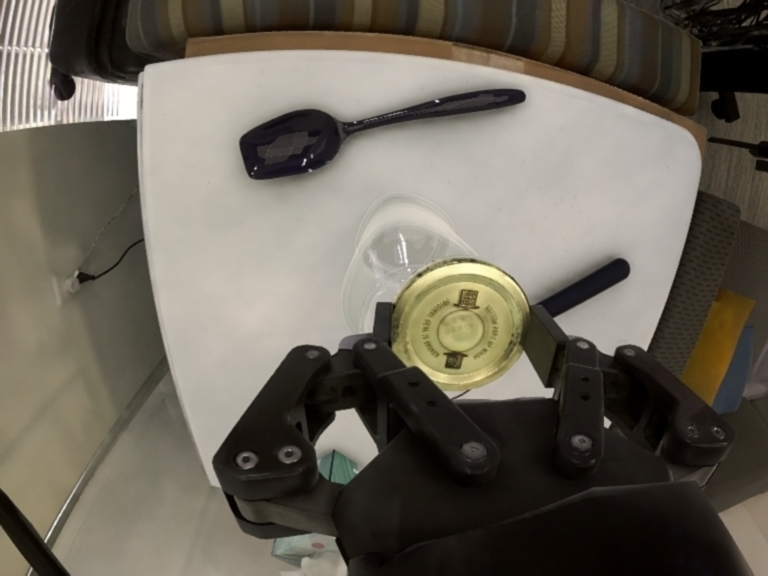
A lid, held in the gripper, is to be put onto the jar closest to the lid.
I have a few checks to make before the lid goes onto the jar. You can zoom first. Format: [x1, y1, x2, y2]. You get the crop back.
[280, 130, 600, 450]
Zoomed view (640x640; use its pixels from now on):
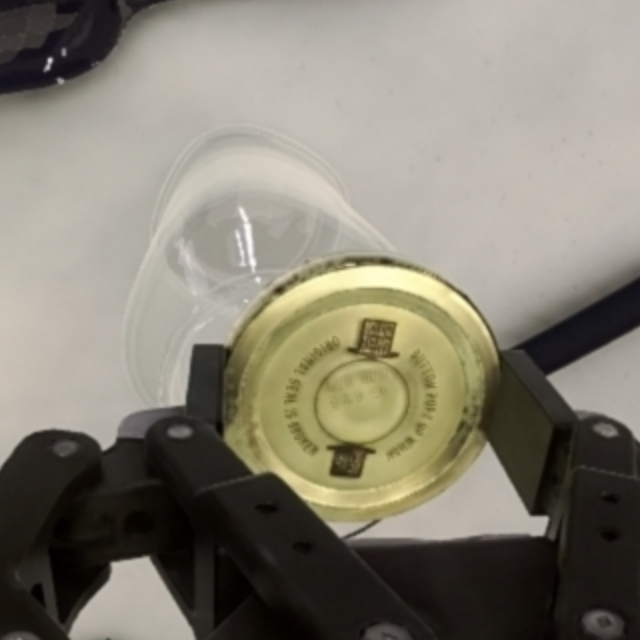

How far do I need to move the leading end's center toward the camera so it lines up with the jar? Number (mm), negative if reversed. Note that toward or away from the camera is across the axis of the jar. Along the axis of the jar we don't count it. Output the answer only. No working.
-4.6

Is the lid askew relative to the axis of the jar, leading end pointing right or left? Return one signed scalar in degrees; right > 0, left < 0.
1

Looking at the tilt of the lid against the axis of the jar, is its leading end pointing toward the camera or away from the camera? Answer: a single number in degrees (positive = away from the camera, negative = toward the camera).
3

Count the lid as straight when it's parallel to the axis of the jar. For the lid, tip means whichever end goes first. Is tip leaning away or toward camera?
away

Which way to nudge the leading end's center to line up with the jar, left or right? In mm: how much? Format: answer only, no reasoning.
Left, 19.2 mm
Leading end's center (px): (356, 384)
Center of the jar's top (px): (279, 406)
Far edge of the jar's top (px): (305, 498)
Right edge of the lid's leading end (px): (489, 348)
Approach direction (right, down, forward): [0.00, -0.40, 0.91]
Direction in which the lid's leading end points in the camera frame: [0.03, -0.36, 0.93]

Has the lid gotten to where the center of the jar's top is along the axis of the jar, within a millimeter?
No
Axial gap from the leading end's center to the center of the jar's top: 6.6 mm
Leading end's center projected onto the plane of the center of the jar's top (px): (352, 370)
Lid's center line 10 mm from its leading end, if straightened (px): (364, 405)
